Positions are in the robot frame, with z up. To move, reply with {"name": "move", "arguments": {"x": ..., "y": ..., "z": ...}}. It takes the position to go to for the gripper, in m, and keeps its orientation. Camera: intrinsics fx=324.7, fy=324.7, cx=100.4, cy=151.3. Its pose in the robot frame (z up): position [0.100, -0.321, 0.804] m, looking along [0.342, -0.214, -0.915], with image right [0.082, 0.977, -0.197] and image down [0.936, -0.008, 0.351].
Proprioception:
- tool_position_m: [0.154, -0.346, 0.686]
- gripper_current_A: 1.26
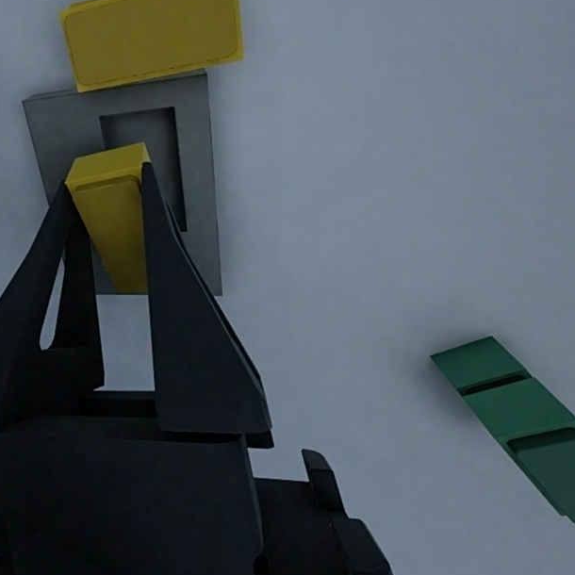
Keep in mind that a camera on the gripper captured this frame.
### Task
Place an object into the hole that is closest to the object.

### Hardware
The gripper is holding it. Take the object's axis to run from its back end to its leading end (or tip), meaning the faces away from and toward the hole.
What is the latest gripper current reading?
1.26 A

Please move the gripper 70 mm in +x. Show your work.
Now at [0.154, -0.346, 0.686]
Move by [0.070, 0.000, 0.000]
x: 0.154 + 0.070 = 0.224
y: -0.346 + 0.000 = -0.346
z: 0.686 + 0.000 = 0.686
=> {"name": "move", "arguments": {"x": 0.224, "y": -0.346, "z": 0.686}}
